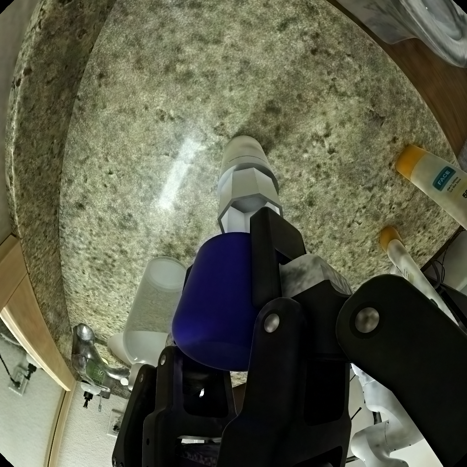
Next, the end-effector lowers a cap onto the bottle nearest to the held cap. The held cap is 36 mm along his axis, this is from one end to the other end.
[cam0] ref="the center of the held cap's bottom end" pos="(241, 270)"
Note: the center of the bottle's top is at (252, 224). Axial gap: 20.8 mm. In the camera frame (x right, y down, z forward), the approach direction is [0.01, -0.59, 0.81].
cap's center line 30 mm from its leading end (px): (229, 339)
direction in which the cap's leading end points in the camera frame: [0.14, -0.58, 0.80]
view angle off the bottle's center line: 34°
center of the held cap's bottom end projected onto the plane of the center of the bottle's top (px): (240, 237)
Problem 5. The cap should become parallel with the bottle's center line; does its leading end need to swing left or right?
left
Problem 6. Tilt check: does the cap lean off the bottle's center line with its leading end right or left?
right
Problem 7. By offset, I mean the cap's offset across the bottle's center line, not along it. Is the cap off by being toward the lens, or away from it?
Away from the lens, 7.0 mm.
